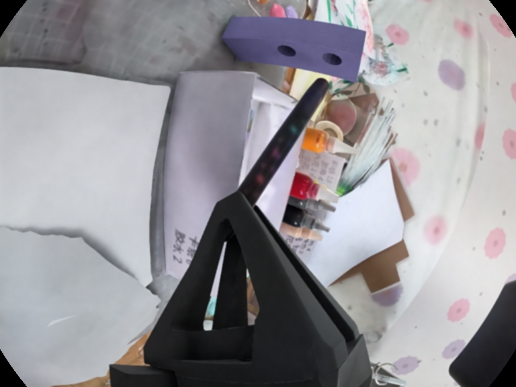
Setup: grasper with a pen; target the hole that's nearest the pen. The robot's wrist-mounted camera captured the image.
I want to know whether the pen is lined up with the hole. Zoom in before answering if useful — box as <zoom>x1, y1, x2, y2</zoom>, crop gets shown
<zoom>240, 20, 390, 170</zoom>
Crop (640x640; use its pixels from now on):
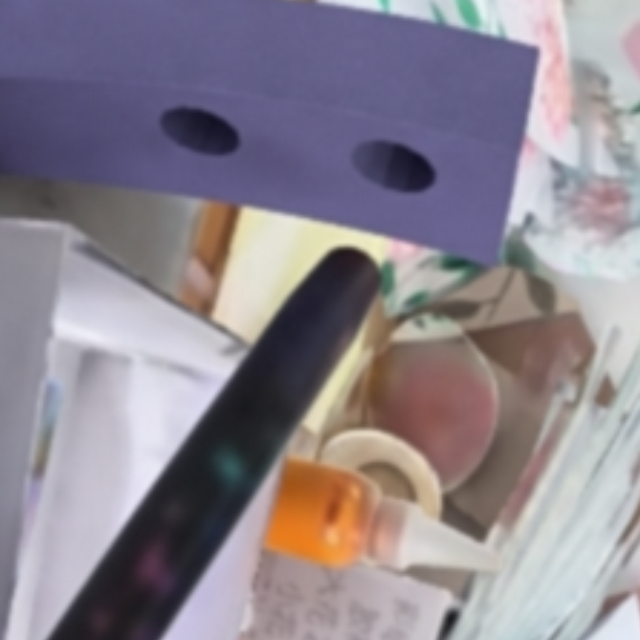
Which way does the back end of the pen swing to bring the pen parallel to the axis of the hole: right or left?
Right
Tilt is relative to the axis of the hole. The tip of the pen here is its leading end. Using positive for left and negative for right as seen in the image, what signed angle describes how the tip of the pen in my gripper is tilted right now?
-13°
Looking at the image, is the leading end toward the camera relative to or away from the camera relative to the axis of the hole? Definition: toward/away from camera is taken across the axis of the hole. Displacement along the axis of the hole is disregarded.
Toward
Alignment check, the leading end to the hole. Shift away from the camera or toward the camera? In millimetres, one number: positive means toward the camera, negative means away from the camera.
-3.9
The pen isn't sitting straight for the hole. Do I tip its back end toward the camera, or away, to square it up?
Away
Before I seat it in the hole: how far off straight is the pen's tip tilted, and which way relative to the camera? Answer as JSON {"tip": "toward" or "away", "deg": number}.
{"tip": "away", "deg": 15}
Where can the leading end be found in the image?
(359, 262)
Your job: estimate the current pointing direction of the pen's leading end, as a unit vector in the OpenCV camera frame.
[0.55, -0.83, 0.10]
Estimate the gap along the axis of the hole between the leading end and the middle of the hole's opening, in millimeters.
21.7 mm
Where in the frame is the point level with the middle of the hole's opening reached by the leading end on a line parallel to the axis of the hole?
(391, 153)
